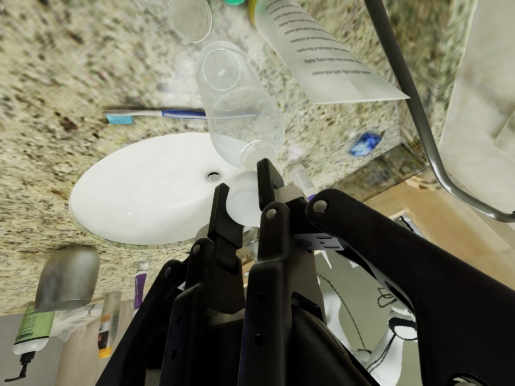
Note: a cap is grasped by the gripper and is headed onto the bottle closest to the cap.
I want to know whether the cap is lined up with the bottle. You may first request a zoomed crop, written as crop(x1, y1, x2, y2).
crop(180, 140, 290, 250)
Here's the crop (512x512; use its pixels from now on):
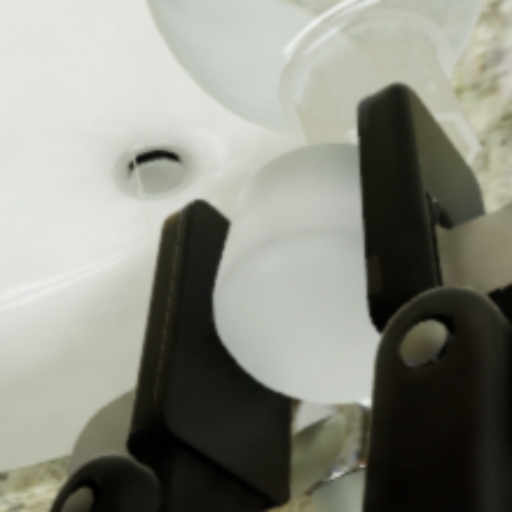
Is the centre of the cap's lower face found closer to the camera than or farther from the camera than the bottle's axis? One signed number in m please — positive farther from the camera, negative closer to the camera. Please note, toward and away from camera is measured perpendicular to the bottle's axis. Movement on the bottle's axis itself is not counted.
-0.0034
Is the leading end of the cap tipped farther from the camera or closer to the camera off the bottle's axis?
farther
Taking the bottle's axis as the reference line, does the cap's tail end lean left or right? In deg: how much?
13 deg left
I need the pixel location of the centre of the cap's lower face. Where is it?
(338, 235)
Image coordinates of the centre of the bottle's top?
(403, 169)
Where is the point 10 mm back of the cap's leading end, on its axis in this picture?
(333, 280)
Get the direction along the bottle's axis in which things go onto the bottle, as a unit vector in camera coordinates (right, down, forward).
[-0.28, -0.80, 0.53]
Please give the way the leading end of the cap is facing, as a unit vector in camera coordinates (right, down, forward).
[0.05, -0.59, 0.81]
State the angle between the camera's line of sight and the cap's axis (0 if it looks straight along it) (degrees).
35
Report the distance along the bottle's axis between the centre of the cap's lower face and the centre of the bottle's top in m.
0.0089 m
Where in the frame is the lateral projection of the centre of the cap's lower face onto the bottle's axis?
(423, 217)
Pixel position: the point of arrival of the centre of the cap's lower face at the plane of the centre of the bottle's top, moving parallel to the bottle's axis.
(321, 185)
